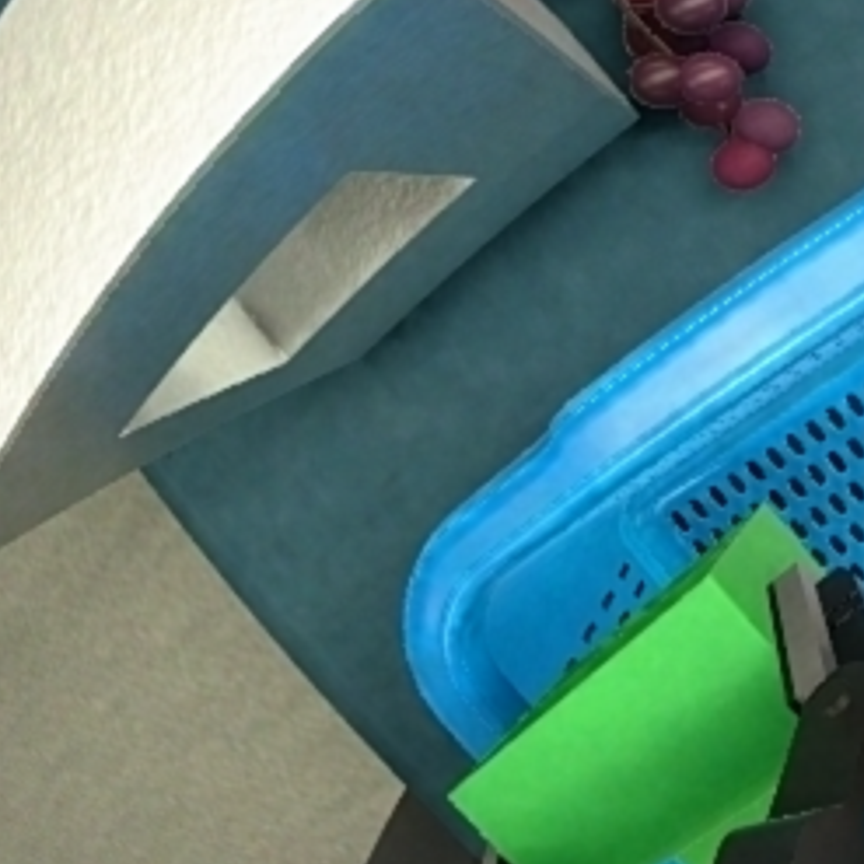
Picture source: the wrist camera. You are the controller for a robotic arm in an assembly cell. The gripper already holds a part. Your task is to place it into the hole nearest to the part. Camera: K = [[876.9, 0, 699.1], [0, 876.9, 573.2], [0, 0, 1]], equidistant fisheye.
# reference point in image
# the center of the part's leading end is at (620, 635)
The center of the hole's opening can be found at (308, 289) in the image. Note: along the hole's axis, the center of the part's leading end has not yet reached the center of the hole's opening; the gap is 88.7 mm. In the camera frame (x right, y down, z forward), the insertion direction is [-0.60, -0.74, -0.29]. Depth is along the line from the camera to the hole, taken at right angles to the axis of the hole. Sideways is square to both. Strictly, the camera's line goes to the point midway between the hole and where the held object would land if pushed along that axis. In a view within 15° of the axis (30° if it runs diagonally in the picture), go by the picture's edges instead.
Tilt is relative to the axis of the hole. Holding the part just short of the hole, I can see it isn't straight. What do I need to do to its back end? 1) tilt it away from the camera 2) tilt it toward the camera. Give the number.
1

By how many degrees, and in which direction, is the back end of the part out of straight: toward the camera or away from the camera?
14°, toward the camera
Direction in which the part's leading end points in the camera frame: [-0.66, -0.75, -0.06]

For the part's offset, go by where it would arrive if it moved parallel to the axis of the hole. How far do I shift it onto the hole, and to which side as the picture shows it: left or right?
2.8 mm to the left
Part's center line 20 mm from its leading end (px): (690, 713)
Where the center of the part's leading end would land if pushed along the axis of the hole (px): (310, 267)
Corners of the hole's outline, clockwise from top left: (349, 171), (478, 178), (286, 362), (118, 437)

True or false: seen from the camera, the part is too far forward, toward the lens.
True

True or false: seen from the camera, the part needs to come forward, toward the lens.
False

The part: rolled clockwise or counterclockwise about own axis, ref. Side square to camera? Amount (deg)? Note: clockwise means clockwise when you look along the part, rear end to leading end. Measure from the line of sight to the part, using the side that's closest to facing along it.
24° counterclockwise
